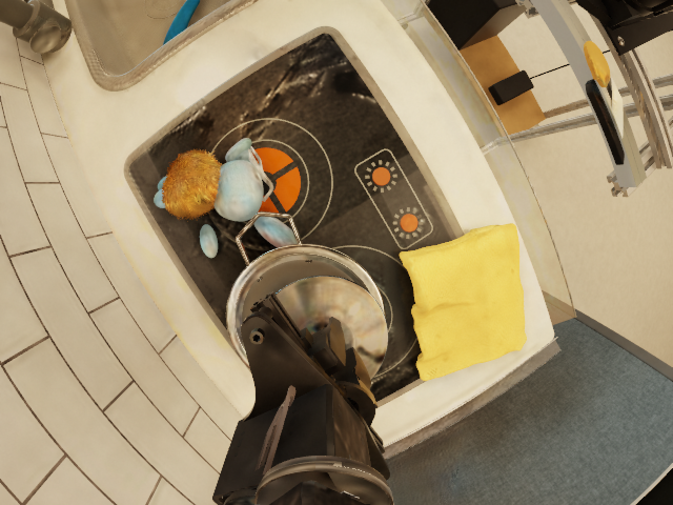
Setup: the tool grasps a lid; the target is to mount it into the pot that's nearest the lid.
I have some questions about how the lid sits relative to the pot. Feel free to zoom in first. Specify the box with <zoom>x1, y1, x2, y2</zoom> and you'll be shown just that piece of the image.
<zoom>230, 170, 530, 470</zoom>
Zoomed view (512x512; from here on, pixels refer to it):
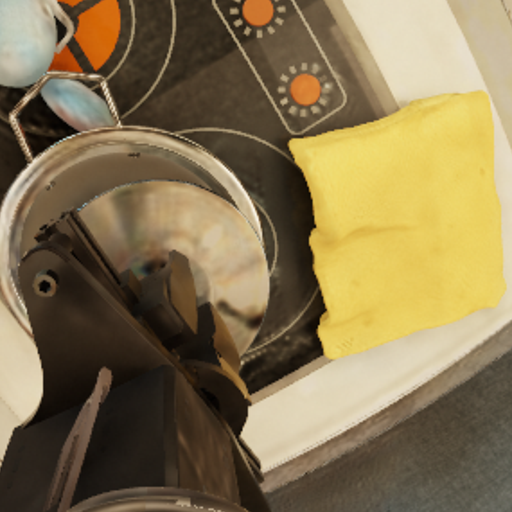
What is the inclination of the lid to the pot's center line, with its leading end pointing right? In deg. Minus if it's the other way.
-10.5
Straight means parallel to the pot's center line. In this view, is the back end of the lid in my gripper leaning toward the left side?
No
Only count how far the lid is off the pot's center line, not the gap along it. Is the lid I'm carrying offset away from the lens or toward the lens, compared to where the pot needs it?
It's offset away from the lens.
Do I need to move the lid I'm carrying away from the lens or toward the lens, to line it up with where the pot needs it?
I need to move it toward the lens.
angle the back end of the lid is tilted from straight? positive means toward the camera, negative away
+6.8°
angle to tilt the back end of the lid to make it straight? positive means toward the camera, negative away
-6.8°
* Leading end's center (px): (157, 297)
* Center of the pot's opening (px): (127, 264)
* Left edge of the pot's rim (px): (9, 254)
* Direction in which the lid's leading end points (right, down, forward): [-0.23, -0.06, 0.97]
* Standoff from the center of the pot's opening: 15 mm
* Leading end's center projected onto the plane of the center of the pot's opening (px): (157, 279)
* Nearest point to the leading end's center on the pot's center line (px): (125, 281)
